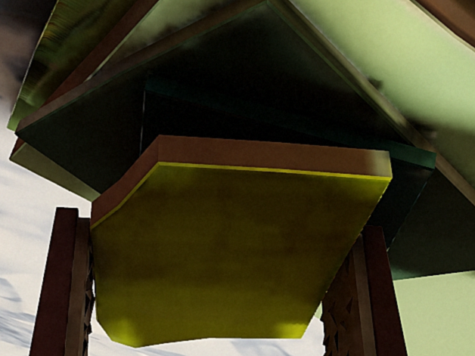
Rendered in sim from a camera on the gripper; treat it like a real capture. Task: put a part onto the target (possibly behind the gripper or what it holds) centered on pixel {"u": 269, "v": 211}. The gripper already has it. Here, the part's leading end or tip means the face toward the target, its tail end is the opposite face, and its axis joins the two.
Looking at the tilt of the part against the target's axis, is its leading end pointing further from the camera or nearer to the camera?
Further
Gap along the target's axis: 12.3 mm
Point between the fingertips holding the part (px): (215, 255)
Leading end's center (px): (214, 254)

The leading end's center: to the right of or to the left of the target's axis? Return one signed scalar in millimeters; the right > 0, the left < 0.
-8.1
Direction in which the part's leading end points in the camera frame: [-0.02, -0.87, 0.50]

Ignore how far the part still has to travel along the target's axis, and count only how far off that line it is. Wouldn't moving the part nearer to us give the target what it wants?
No

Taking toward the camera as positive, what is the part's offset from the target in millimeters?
1.9 mm
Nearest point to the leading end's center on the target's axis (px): (256, 269)
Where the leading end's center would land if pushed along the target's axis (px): (228, 196)
